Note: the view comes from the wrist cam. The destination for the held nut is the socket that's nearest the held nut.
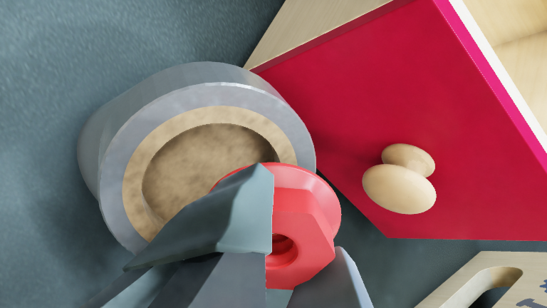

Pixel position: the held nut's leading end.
(271, 215)

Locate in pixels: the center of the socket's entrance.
(215, 187)

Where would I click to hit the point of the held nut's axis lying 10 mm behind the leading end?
(271, 244)

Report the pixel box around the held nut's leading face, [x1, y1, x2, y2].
[203, 161, 340, 261]

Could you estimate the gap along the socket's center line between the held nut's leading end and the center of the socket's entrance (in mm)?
16.7 mm

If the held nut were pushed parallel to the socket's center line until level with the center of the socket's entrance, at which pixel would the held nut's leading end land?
(254, 182)

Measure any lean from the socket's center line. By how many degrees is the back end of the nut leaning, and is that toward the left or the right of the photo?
19°, toward the left.

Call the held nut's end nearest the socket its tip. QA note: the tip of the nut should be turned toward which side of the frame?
Left

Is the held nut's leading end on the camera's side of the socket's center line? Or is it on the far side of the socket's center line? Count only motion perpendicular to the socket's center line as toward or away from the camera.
far side

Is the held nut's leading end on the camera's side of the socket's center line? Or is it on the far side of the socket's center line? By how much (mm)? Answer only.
far side, 4.0 mm

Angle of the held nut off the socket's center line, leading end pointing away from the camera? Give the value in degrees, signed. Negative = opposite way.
-1

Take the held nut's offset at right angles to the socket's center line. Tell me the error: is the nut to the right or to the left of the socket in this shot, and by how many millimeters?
To the right, 11.1 millimeters

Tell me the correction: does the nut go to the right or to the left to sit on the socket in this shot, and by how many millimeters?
To the left, 11.1 millimeters
